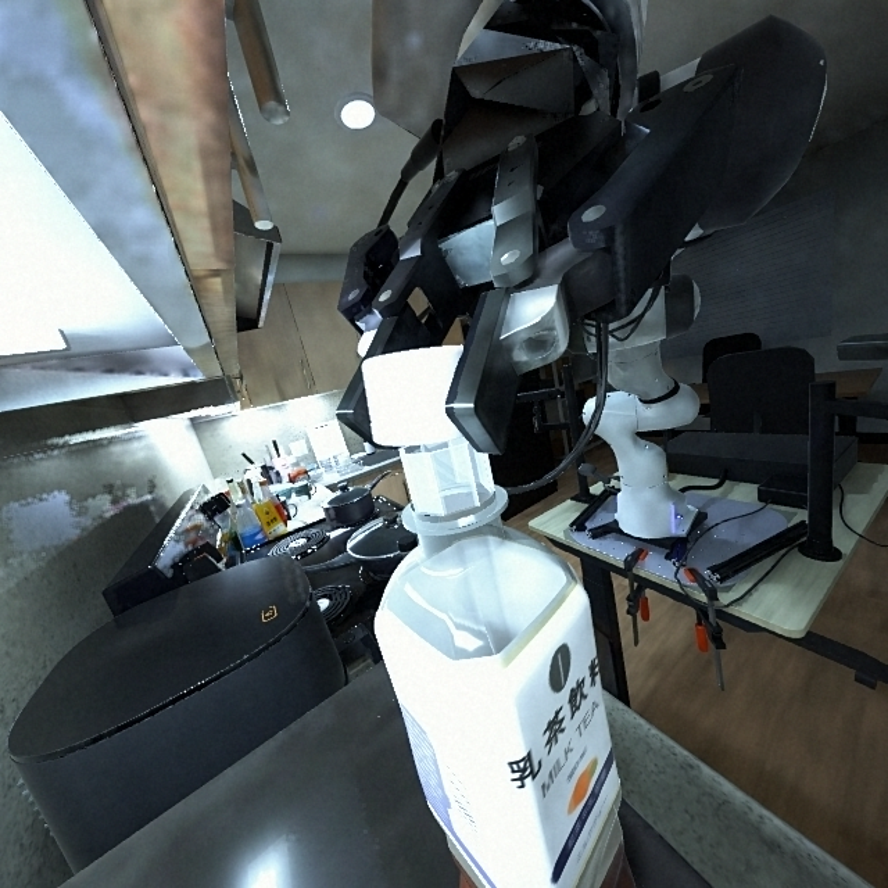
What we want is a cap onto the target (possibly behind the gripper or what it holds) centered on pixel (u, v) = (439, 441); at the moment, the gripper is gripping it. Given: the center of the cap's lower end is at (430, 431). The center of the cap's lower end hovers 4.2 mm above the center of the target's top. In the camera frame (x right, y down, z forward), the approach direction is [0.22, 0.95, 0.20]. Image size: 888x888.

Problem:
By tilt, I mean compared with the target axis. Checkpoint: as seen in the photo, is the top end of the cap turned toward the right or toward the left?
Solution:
right
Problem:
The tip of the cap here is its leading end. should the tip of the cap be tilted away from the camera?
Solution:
no
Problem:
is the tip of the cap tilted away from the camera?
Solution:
yes
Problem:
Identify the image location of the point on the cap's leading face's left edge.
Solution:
(374, 439)
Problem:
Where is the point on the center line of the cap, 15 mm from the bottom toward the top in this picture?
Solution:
(423, 377)
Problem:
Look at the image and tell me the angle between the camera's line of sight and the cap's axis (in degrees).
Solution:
79
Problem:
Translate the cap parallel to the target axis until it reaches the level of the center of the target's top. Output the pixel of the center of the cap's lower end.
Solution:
(434, 445)
